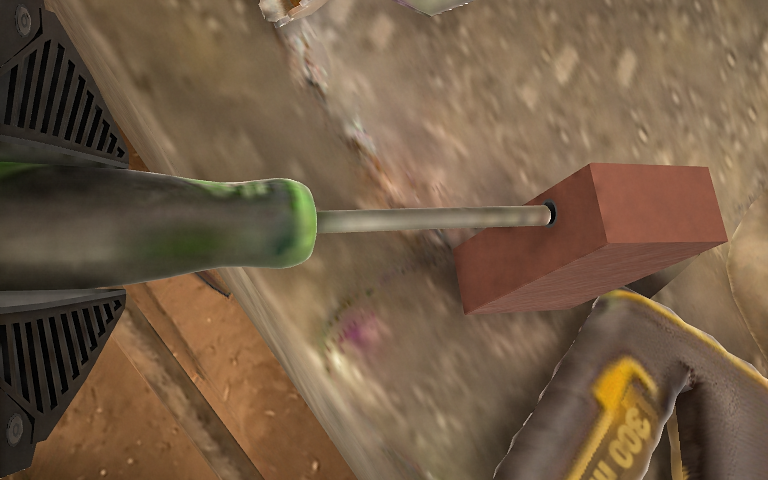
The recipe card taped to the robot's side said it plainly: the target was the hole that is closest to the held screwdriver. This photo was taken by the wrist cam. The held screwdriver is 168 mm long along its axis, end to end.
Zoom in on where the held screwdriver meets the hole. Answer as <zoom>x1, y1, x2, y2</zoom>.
<zoom>450, 110, 610, 270</zoom>
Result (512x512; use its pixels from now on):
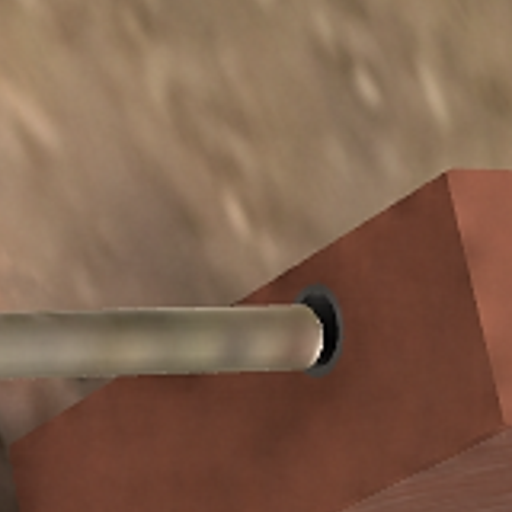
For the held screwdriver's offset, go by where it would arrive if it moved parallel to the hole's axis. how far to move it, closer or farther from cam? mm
farther, 6.1 mm
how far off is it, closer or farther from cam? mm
closer, 6.1 mm
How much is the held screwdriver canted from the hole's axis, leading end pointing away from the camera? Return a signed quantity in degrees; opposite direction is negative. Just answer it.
-4
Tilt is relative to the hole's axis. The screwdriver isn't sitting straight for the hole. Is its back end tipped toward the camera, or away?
Away
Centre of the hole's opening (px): x=316, y=330
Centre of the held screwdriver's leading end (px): x=310, y=337
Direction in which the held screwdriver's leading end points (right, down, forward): [0.92, -0.01, 0.39]
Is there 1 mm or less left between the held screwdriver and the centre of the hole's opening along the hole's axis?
No
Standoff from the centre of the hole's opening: 5.3 mm
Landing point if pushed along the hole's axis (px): x=359, y=337
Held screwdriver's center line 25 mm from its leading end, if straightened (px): x=65, y=336
